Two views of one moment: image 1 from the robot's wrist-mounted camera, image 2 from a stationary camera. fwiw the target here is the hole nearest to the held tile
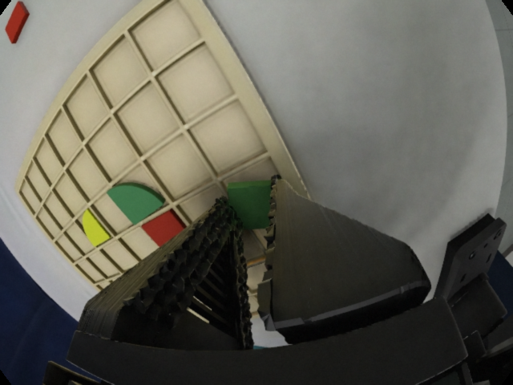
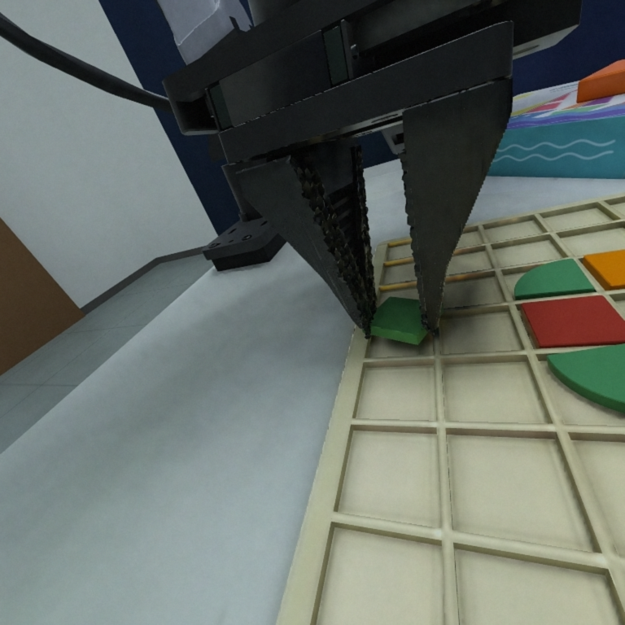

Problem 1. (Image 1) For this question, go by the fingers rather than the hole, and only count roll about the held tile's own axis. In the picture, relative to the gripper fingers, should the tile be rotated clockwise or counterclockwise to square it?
It should be rotated counterclockwise.

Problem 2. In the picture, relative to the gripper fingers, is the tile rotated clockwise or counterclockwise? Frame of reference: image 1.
It's rotated clockwise.

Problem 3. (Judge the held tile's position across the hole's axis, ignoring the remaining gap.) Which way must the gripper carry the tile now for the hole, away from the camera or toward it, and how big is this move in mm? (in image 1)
Toward the camera, 4.2 mm.

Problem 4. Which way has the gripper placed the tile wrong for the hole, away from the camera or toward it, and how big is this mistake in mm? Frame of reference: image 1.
Away from the camera, 4.2 mm.

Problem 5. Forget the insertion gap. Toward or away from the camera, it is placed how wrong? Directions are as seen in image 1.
Too far away from the camera

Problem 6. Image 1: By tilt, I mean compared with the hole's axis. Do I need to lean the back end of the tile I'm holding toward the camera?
Yes.

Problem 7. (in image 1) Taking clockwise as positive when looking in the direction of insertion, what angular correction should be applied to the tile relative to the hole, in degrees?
-24°

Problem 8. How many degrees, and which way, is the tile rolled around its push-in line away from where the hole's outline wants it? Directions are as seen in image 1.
24° clockwise.

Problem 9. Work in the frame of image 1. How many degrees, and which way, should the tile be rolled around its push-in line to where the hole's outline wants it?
24° counterclockwise.
